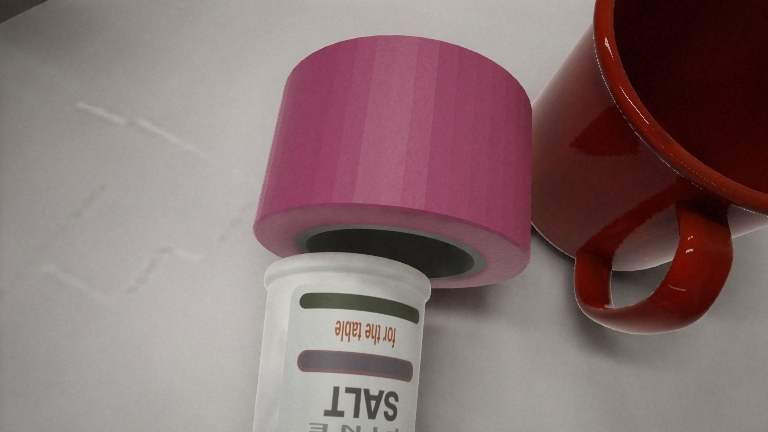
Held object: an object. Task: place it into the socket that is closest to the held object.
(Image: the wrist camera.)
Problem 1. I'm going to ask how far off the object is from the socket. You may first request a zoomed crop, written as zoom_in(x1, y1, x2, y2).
zoom_in(140, 12, 560, 432)
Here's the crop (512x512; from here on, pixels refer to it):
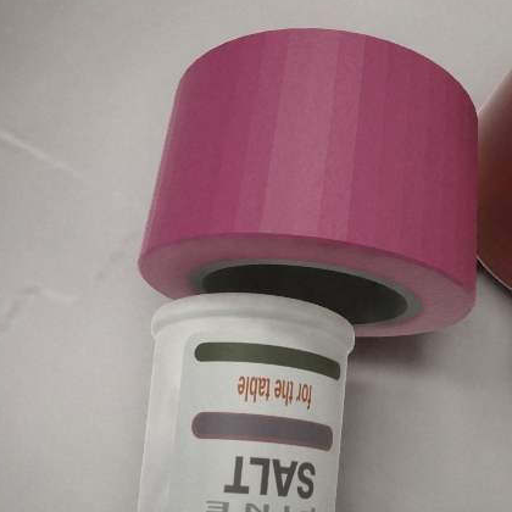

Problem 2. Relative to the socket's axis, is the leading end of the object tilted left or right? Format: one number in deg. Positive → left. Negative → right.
2.5

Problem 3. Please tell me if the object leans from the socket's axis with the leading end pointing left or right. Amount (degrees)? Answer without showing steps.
2.5 degrees left

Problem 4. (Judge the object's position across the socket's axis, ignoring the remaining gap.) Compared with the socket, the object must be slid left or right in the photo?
Right

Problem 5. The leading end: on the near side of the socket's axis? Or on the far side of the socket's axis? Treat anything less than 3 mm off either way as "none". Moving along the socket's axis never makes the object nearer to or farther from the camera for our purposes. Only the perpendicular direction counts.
Far side

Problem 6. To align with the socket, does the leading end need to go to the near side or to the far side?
Near side

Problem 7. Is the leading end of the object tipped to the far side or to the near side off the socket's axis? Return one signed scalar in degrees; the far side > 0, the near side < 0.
4.6

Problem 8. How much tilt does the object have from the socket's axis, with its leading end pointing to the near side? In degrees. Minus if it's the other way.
-4.6

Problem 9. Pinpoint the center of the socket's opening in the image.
[303, 298]

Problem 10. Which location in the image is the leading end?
[255, 325]

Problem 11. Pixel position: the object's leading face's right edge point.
[353, 333]

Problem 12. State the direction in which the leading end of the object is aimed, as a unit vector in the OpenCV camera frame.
[0.07, -0.91, 0.42]

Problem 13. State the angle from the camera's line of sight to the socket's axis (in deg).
74.7

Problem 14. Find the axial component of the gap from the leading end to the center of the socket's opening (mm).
6

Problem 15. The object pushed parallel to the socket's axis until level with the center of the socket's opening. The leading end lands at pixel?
[259, 297]

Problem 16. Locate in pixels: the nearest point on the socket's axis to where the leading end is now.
[300, 327]
